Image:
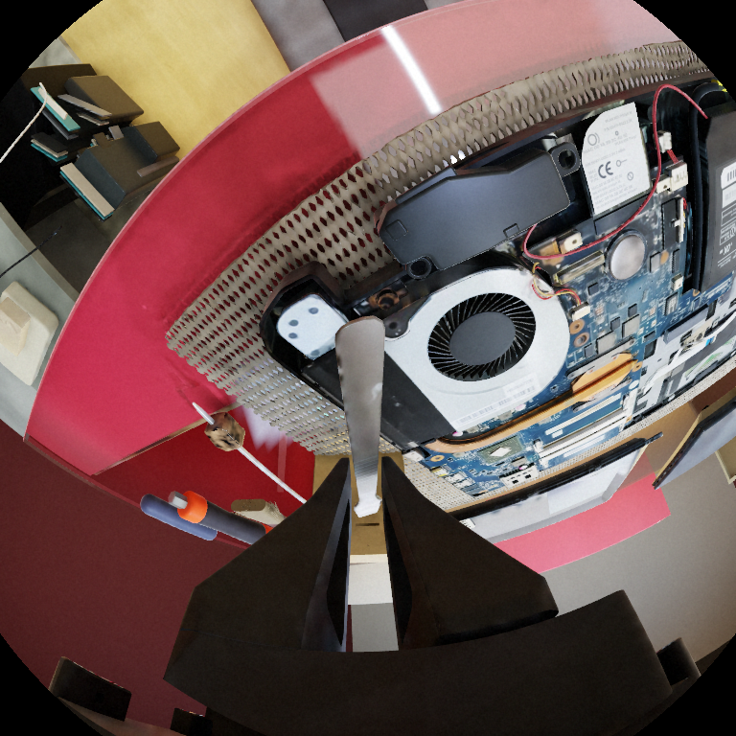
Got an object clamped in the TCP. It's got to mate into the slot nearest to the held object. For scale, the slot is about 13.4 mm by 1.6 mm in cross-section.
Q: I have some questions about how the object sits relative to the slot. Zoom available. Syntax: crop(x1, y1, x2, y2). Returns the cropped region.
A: crop(320, 460, 420, 560)
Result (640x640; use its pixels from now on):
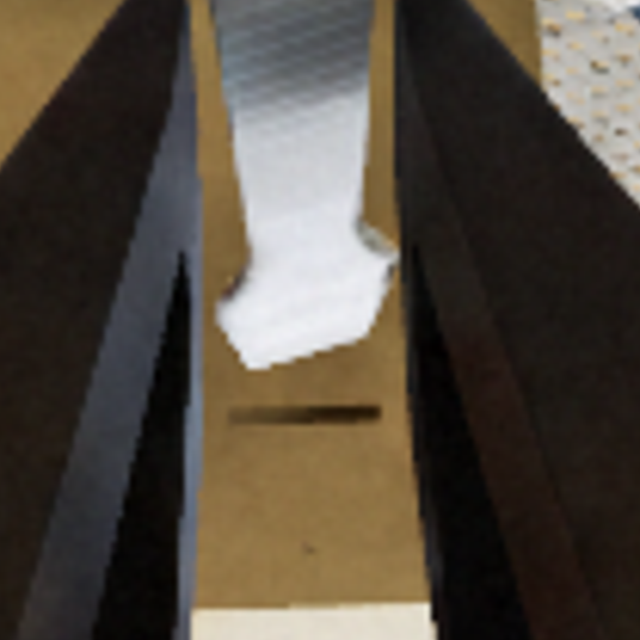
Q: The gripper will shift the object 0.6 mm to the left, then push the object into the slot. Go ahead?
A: Not yet. Roll the object 17.9° clockwise, as seen from its back end. Then make that move, and guide it straight in.
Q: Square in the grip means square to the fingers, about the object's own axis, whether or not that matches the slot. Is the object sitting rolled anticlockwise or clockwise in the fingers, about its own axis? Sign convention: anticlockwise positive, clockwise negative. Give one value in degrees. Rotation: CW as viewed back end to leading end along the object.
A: 17.9
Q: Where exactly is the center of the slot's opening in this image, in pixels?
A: [304, 415]
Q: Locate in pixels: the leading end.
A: [308, 350]
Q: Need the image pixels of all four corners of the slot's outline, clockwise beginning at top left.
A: [228, 408], [379, 404], [380, 421], [228, 425]
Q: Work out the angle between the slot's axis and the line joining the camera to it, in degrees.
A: 15.5°
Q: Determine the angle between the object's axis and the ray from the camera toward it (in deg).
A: 17.0°
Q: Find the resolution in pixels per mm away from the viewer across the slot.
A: 10.5
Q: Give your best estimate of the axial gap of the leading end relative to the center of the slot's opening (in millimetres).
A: 19.8 mm
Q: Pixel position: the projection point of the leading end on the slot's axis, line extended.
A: [301, 351]
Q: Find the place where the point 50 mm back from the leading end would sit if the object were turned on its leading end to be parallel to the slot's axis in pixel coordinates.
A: [298, 99]
